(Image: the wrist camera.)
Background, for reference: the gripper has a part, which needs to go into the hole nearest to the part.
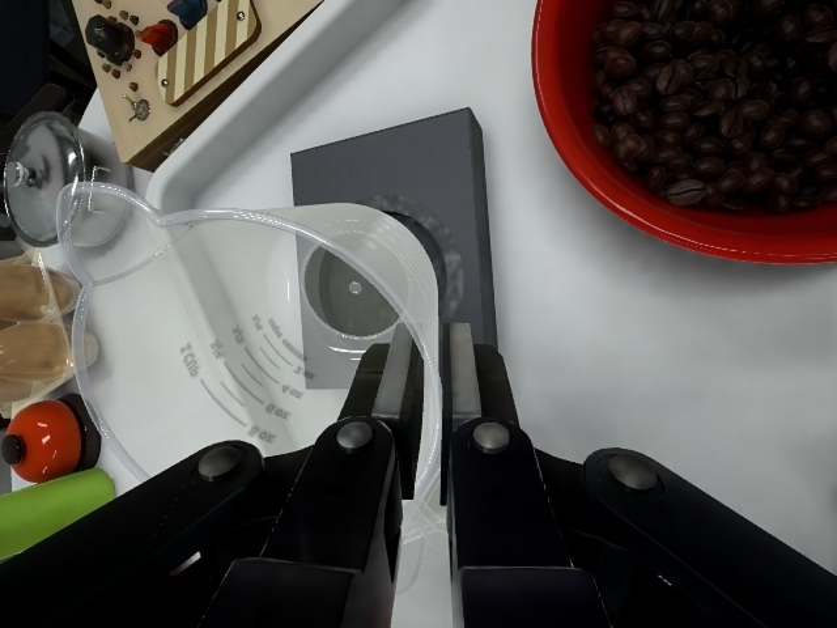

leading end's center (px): x=355, y=287
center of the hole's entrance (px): x=378, y=283
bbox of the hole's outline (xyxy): [318, 211, 447, 354]
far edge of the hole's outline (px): x=318, y=276
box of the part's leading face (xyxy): [288, 216, 425, 350]
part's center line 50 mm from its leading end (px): x=311, y=337
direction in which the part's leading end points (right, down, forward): [0.12, -0.36, 0.93]
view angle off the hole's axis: 27°
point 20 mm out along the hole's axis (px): x=359, y=280
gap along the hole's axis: 41.6 mm
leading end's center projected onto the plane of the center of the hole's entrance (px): x=398, y=291
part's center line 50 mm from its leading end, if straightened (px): x=269, y=278
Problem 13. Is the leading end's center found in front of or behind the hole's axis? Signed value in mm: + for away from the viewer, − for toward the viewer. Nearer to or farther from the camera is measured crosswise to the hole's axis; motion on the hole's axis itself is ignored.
-11.2
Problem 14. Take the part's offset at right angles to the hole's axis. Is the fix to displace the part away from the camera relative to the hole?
Yes
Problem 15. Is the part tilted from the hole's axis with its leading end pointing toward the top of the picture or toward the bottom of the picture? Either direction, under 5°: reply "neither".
up
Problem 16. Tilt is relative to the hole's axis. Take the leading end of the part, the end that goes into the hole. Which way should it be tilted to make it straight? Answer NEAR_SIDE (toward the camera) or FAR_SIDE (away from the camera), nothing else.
NEAR_SIDE
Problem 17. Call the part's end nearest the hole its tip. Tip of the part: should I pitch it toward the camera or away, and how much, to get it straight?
Toward, 16°
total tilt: 24°
